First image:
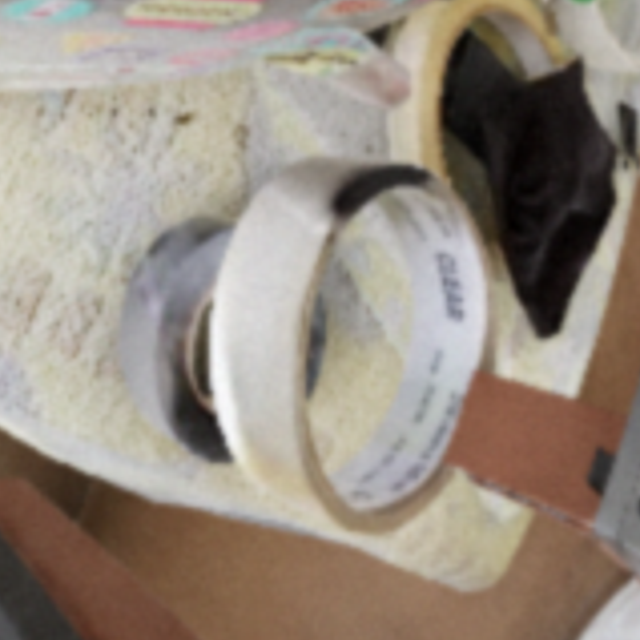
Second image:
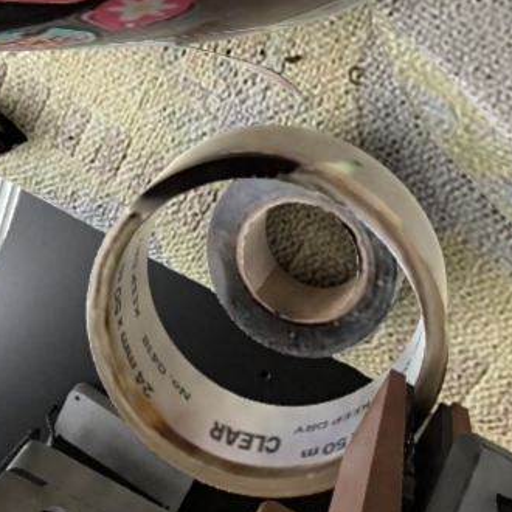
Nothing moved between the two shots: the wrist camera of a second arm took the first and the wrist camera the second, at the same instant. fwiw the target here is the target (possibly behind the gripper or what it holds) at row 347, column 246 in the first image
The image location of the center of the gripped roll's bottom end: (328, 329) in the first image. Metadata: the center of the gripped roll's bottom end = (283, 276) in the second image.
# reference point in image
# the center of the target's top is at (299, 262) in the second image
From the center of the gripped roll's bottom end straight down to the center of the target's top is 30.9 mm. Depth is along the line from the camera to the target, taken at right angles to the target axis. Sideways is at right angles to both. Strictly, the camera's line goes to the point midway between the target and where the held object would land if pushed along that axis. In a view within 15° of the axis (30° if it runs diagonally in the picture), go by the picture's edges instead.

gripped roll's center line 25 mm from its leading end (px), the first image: (400, 348)
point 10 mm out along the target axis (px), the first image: (267, 355)
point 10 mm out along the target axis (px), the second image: (290, 277)
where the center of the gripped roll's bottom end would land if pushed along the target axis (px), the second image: (311, 230)
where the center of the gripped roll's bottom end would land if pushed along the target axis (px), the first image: (259, 306)
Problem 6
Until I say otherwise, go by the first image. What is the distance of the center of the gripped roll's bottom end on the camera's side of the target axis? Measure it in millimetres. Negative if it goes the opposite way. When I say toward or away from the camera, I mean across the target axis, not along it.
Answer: -0.5
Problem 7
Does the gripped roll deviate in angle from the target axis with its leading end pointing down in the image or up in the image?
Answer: down
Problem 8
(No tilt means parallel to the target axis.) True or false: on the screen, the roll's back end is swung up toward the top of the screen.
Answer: True
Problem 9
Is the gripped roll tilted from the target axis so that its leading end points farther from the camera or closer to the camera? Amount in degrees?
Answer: closer, 6.2°
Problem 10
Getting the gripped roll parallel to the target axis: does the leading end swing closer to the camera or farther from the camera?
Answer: farther
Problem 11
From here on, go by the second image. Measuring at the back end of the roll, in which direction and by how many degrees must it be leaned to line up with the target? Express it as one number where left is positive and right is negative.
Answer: +5.3°
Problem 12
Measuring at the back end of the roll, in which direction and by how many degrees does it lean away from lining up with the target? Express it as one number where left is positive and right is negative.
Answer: -5.3°
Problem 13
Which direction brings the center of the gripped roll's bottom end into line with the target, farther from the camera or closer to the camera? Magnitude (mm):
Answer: farther, 12.6 mm
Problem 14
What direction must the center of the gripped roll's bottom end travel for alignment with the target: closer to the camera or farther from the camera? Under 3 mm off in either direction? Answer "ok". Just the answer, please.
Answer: farther
